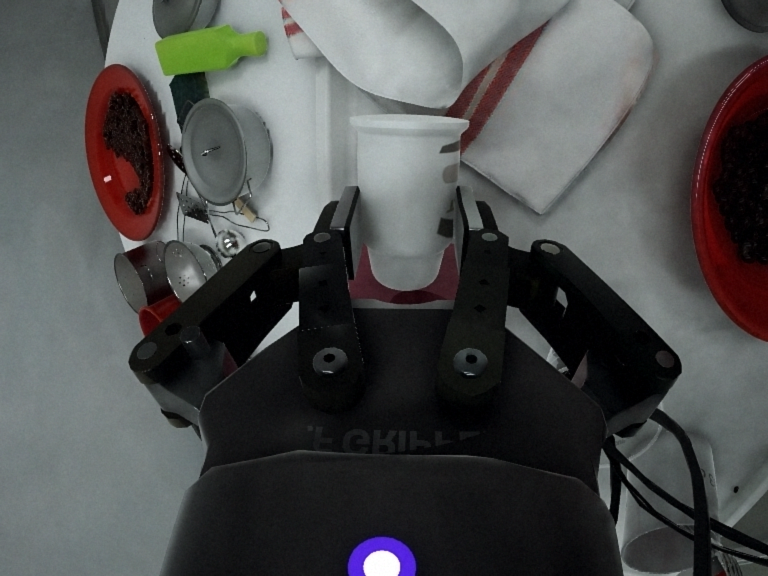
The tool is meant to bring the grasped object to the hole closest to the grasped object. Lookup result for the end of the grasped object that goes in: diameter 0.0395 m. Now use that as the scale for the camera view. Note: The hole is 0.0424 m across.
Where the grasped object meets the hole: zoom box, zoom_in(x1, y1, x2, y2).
zoom_in(240, 60, 630, 450)
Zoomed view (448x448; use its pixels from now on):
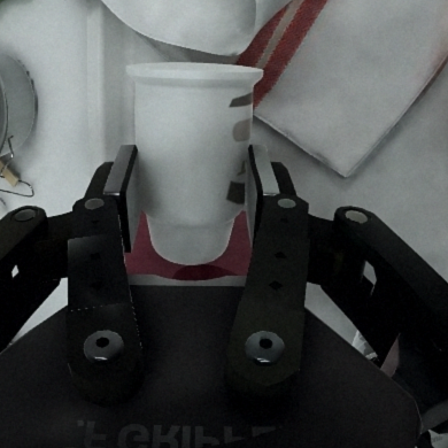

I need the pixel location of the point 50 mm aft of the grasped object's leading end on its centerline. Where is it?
(193, 125)

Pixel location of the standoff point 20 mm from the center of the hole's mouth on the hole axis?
(230, 257)

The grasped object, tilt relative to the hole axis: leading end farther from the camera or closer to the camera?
closer

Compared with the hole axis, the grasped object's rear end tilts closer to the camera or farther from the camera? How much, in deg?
farther, 3 degrees

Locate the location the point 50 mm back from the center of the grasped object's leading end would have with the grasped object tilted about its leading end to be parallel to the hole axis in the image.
(227, 133)

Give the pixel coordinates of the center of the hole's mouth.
(216, 292)

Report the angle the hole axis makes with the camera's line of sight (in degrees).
54 degrees

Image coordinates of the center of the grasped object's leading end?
(189, 253)

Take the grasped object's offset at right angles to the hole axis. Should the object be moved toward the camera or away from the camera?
away from the camera

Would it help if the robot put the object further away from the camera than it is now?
Yes

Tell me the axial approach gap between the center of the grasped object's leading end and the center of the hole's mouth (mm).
26 mm

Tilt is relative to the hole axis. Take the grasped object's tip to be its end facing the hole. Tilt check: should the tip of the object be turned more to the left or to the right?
left

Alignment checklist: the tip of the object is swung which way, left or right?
right

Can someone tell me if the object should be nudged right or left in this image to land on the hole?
It should be nudged right.

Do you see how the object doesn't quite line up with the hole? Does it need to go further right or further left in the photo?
It needs to go further right.

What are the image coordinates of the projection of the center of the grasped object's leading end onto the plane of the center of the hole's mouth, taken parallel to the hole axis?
(173, 302)

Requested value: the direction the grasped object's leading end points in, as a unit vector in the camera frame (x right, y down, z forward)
[-0.01, 0.88, 0.48]
